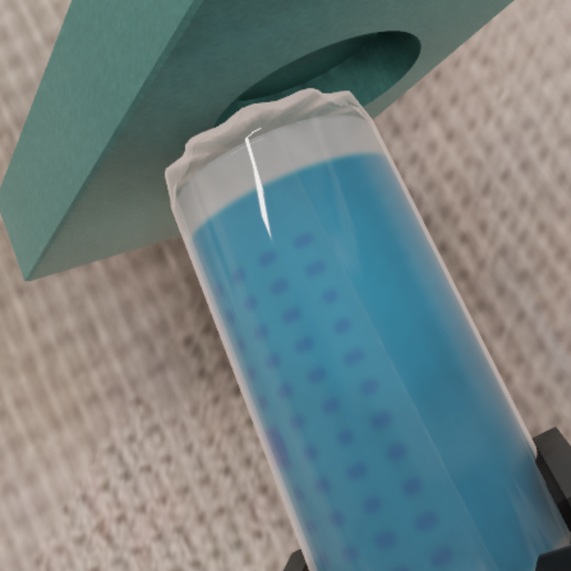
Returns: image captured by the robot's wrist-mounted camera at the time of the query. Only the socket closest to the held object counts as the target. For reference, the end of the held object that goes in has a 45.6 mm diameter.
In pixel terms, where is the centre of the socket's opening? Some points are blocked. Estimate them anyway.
(319, 95)
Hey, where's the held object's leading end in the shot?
(264, 141)
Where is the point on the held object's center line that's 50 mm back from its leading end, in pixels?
(361, 362)
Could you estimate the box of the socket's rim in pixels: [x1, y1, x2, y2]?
[212, 31, 420, 149]
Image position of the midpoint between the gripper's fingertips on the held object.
(449, 550)
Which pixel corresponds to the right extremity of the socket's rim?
(420, 49)
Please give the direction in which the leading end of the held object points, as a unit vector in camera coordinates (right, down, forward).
[-0.42, -0.87, 0.27]
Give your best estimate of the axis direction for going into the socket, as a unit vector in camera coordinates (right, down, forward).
[-0.43, -0.88, 0.19]
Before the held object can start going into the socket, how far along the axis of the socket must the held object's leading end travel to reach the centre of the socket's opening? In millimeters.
3 mm
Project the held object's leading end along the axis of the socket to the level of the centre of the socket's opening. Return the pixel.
(259, 131)
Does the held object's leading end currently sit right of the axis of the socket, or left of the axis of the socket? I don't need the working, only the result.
Left
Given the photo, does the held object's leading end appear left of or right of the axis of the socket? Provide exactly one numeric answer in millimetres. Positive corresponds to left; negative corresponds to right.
15
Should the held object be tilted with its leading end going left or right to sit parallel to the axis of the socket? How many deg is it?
Left, 1°
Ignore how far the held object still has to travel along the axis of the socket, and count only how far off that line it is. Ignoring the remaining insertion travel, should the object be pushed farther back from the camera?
No.
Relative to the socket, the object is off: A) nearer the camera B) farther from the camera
B
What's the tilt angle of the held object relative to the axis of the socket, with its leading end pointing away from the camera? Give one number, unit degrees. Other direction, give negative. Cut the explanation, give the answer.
5
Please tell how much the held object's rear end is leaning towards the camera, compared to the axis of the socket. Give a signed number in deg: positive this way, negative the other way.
5
